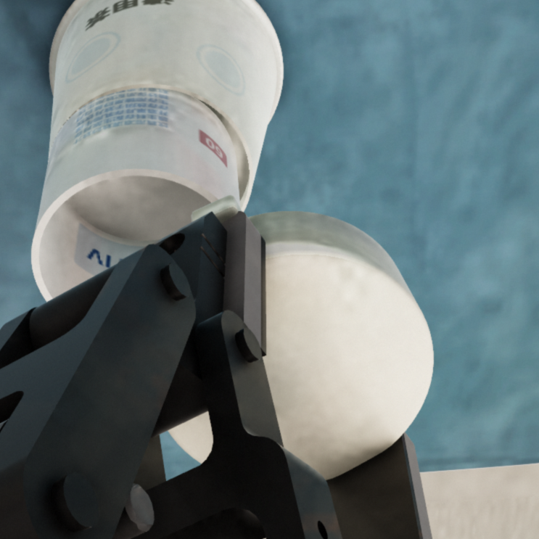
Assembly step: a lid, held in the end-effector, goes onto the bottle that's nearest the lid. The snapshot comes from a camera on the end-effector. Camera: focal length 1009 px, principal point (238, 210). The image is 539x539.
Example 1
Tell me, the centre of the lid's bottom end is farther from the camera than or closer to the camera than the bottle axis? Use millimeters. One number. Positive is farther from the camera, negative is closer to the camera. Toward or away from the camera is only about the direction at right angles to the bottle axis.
0.7

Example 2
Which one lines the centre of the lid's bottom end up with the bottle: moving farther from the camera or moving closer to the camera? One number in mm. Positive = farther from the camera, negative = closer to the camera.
-0.7

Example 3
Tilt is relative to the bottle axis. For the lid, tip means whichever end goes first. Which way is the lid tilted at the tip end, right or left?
Left

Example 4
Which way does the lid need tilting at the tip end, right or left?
Right

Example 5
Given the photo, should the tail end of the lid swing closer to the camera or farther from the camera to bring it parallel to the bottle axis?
Farther

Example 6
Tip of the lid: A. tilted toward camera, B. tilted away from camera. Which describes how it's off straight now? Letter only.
B
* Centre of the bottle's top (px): (138, 261)
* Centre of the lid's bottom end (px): (282, 324)
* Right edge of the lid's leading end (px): (408, 315)
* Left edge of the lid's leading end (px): (154, 333)
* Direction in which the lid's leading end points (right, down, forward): [-0.09, -0.44, 0.89]
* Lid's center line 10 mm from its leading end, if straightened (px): (286, 355)
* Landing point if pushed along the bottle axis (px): (272, 258)
